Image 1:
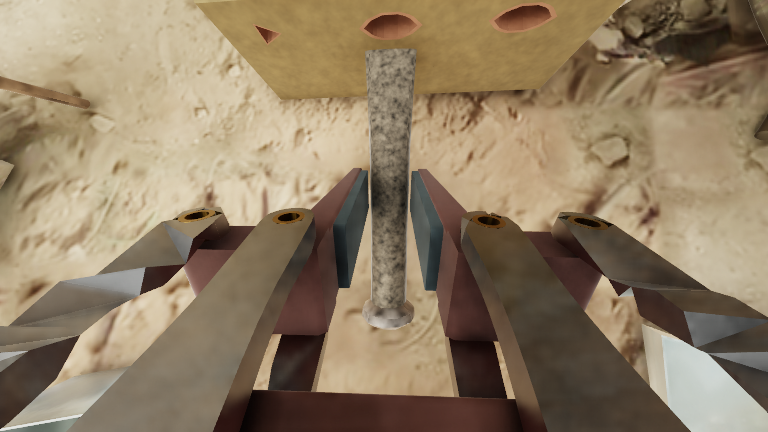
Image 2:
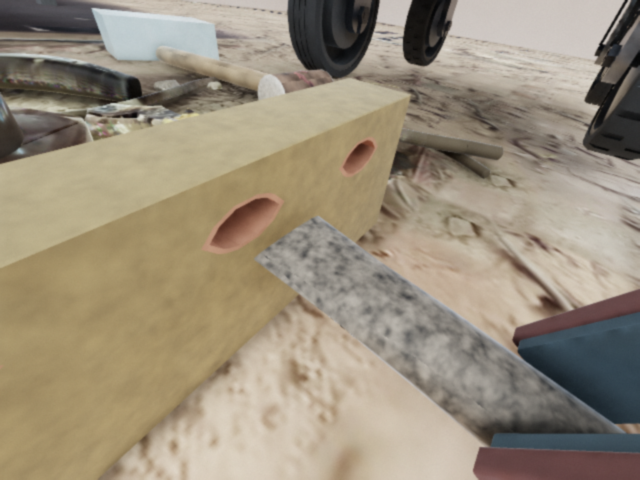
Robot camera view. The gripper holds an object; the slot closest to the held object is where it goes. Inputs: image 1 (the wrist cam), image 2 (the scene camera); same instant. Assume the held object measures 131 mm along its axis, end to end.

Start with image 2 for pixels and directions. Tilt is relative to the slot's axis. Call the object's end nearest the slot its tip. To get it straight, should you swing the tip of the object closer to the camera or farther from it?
farther
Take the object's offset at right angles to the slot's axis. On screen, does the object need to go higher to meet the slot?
No
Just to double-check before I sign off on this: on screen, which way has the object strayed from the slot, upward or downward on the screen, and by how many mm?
Upward, 2.8 mm
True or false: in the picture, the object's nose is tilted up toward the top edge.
True
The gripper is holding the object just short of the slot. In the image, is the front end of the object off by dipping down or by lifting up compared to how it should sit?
up
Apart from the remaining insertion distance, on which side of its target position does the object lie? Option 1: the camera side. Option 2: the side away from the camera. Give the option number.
1
